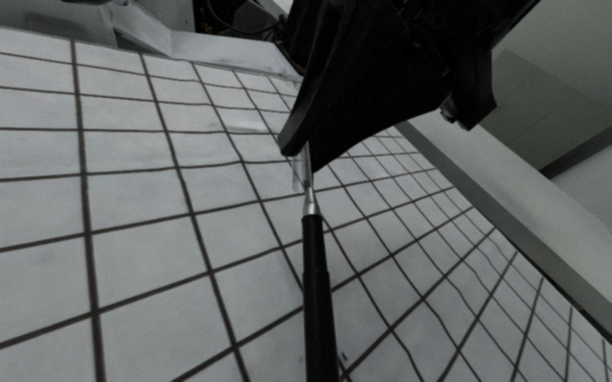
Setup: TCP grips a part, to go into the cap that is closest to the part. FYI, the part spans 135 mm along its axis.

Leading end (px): [309, 189]
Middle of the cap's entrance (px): [302, 186]
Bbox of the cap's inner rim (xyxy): [292, 180, 311, 193]
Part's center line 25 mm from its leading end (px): [313, 241]
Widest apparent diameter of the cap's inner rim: 19 px
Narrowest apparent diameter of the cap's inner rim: 13 px
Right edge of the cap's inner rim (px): [311, 186]
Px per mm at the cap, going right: 2.1
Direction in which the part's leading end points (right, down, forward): [-0.04, -0.79, 0.62]
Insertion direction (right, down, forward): [-0.05, -0.74, 0.67]
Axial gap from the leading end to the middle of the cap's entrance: 0.68 cm
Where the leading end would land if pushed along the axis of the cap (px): [309, 178]
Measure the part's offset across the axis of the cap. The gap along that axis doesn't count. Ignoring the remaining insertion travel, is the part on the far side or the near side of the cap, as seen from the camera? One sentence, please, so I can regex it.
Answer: It is on the near side.
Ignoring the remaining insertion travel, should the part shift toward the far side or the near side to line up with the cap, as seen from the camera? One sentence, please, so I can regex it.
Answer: It should shift toward the far side.
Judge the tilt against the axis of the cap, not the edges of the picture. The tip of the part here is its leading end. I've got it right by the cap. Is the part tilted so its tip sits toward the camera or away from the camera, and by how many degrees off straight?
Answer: Tip toward the camera, 4.1°
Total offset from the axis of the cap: 0.62 cm
